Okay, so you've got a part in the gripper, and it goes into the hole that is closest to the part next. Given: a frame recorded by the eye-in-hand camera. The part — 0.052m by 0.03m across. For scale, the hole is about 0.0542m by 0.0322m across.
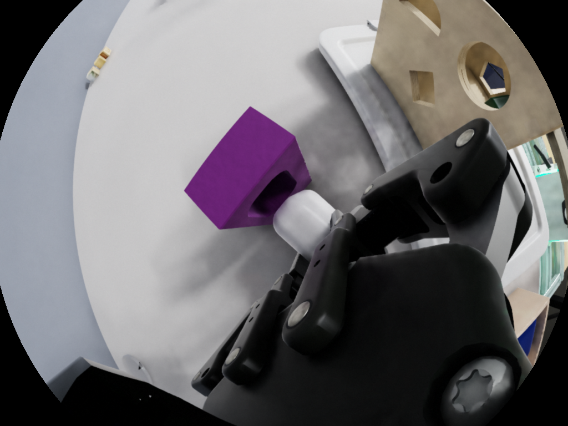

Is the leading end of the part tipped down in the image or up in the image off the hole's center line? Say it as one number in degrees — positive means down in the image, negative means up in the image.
-0.7

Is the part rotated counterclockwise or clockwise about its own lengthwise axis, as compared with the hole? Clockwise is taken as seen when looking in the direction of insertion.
counterclockwise

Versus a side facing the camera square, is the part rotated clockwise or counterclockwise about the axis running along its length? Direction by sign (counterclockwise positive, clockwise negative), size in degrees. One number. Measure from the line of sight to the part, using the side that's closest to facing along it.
16.8

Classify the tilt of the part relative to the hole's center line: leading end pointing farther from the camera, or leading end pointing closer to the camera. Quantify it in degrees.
5.1° closer

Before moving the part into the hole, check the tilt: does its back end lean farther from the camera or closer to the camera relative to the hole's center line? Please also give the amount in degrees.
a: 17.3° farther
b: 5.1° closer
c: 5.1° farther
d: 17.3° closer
c

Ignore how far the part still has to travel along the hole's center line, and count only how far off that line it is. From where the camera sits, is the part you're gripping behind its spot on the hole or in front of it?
Behind

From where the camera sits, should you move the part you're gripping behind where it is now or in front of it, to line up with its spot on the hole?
In front
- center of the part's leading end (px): (287,201)
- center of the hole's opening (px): (275,197)
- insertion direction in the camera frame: [-0.74, -0.65, 0.17]
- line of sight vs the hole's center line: 75.4°
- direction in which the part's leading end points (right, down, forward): [-0.74, -0.67, 0.08]
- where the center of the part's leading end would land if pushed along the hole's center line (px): (283,197)
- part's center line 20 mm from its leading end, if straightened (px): (309,220)
